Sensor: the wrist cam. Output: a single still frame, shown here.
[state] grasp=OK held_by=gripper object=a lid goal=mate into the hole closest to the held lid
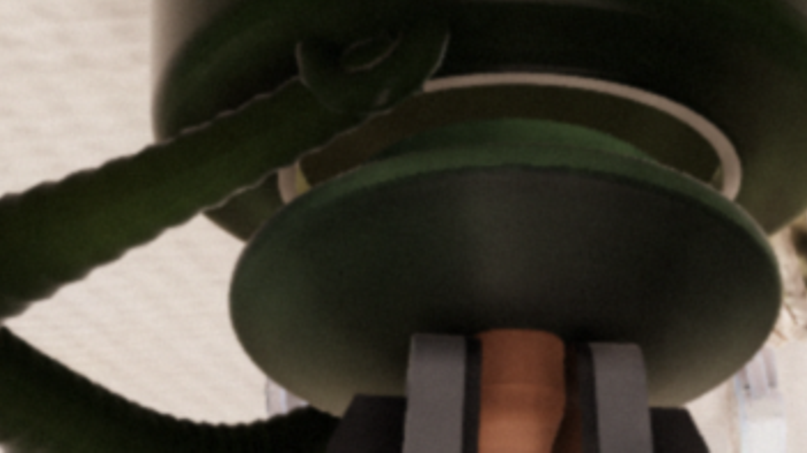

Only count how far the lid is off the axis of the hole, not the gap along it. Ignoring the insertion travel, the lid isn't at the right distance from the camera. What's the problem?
It's too close to the camera.

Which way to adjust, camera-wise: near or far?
Far.

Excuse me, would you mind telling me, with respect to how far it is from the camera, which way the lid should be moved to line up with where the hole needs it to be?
Farther from the camera

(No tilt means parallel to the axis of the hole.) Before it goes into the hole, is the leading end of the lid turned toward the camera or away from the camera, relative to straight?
away

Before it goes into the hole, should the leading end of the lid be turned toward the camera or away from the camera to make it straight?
toward

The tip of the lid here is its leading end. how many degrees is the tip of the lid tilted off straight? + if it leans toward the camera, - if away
-9°
